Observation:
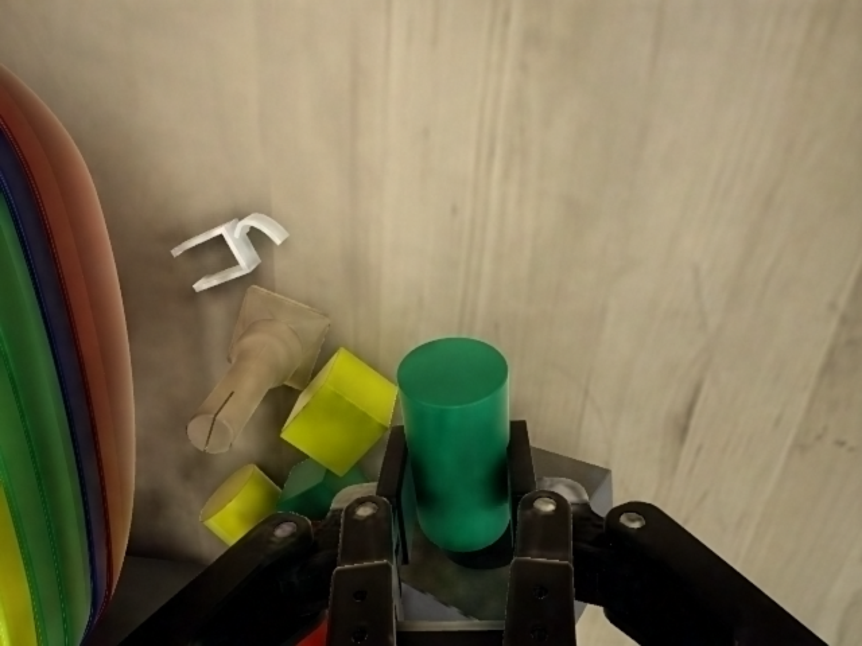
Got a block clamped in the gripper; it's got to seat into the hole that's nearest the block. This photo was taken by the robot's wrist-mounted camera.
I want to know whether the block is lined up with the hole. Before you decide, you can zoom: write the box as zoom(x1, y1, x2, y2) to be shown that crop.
zoom(260, 300, 600, 640)
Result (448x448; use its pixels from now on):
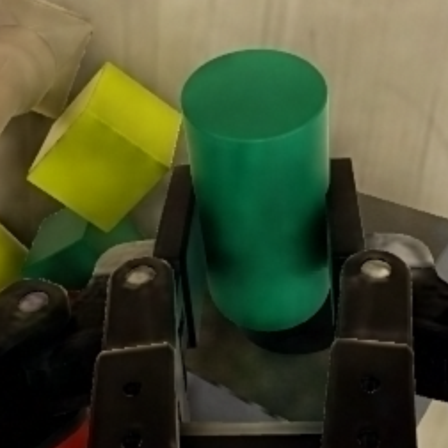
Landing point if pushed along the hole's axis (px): (271, 292)

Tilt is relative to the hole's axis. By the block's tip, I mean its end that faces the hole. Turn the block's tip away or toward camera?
toward

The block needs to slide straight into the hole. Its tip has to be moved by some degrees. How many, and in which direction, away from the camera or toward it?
10.5 degrees, toward the camera.
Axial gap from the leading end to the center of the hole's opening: 4.4 mm
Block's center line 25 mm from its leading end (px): (263, 208)

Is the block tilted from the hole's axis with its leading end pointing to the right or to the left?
Left

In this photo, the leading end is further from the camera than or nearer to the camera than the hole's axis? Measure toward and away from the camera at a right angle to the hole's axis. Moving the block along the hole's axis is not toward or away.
Further

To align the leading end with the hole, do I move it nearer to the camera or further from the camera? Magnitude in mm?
4.7 mm nearer

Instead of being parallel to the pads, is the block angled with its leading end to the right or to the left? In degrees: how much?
0.6 degrees left
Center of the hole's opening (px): (298, 302)
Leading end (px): (269, 278)
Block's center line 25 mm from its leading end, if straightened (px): (255, 195)
